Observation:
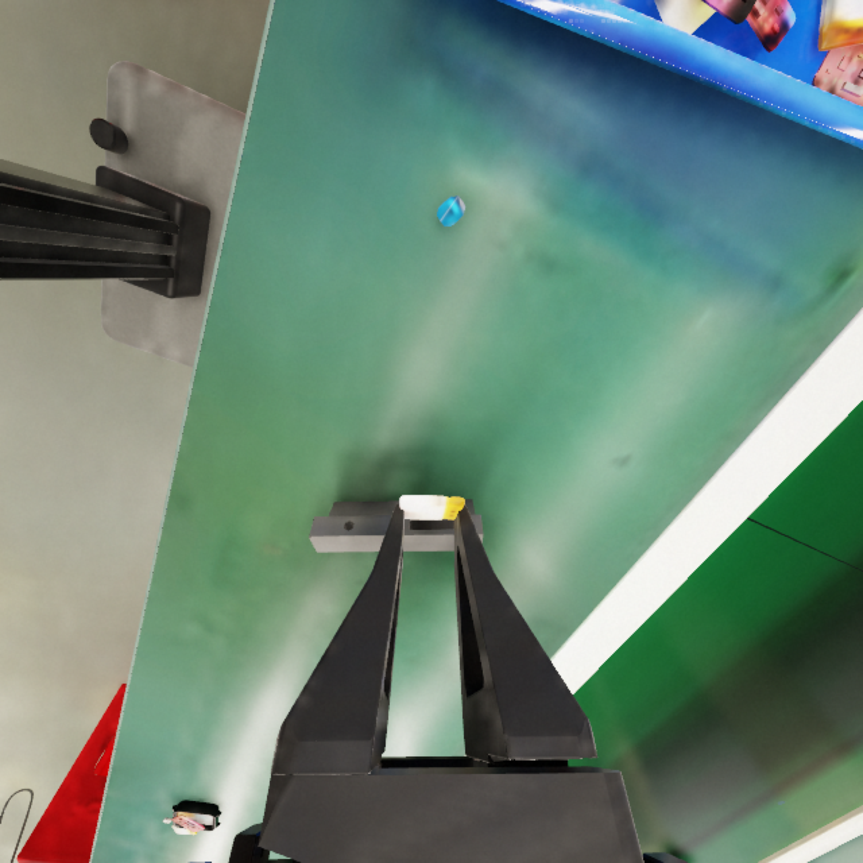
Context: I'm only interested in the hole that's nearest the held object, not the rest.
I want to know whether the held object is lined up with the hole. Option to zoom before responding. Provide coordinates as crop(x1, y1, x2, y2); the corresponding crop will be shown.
crop(360, 420, 560, 620)
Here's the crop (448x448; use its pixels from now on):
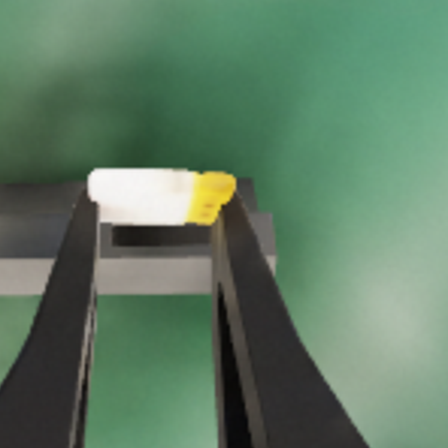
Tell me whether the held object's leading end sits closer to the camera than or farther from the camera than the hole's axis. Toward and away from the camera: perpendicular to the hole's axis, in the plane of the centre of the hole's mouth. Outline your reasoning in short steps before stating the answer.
Leading end at [156, 216], hole at [165, 235]
Gap along the axis ≈ 31.5 mm
Pushed straight in, it lands at [159, 295]
Its miss has a component of 60.0 px closer to the camera
Scale that way ≈ 4.19 px/mm
Offset = 60.0 / 4.19 = 14.3 mm
Answer: closer
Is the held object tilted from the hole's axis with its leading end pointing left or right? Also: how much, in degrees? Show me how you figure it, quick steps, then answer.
Leading end at [156, 216]
20 mm back along its center line: [162, 181]
If it were straight, that would be at [153, 152]
The difference has a component of 7.8 px right
At about 6.08 px/mm, that's 7.8 / 6.08 = 1.3 mm
Its rear end leans asin(1.3 / 20) = 4° that way, so its leading end points left
Answer: left, 4°
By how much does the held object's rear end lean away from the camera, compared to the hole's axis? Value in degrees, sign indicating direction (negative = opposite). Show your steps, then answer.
If it were straight, the held object would be seen about 31° from end-on
It's seen about 17° from end-on
Its rear end leans 31 - 17 = 14° closer to the camera, so its leading end points farther from the camera
Answer: -14
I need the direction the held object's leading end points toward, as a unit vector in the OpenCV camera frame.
[-0.05, 0.49, 0.87]
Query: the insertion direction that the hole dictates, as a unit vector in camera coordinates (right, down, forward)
[0.02, 0.70, 0.71]
